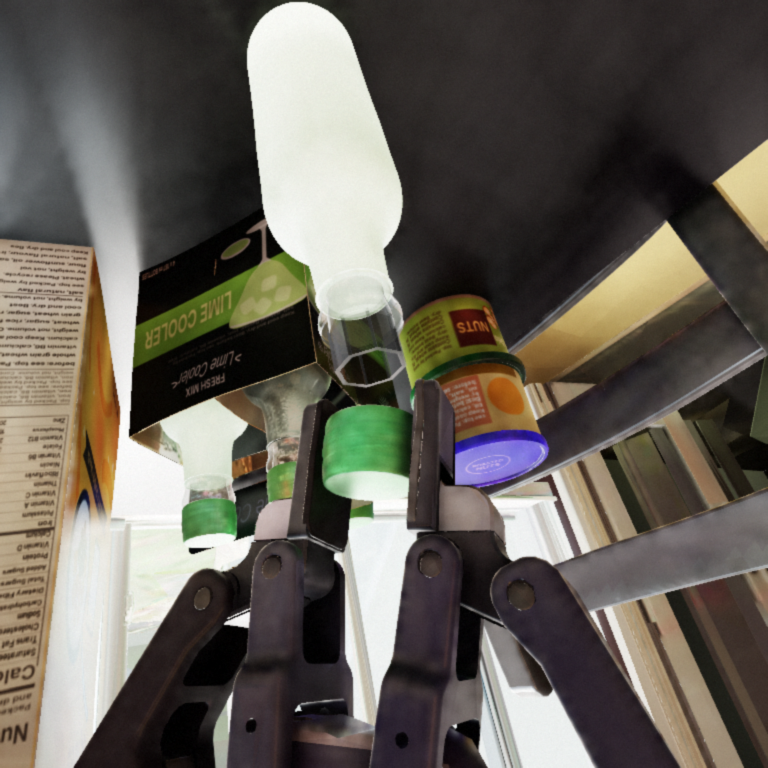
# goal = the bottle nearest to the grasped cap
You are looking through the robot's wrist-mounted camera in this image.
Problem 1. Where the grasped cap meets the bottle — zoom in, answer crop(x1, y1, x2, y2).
crop(250, 290, 450, 490)
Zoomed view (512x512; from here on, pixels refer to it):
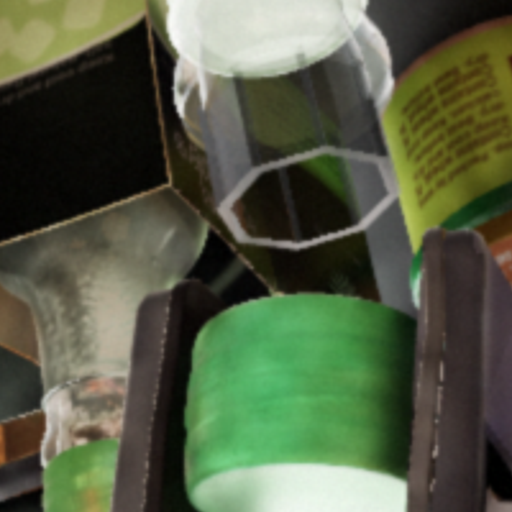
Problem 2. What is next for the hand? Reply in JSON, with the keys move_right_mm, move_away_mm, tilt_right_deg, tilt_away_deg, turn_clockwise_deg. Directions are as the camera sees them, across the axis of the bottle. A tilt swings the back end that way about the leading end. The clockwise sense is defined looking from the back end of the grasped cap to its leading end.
{"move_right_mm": 2.7, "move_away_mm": 0.0, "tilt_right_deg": 13, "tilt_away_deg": 2, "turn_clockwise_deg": 0}
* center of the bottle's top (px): [310, 201]
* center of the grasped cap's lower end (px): [317, 344]
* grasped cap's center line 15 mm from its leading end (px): [312, 480]
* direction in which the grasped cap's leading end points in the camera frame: [0.02, -0.87, 0.50]
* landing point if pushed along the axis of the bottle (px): [287, 206]
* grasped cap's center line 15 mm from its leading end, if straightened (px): [346, 478]
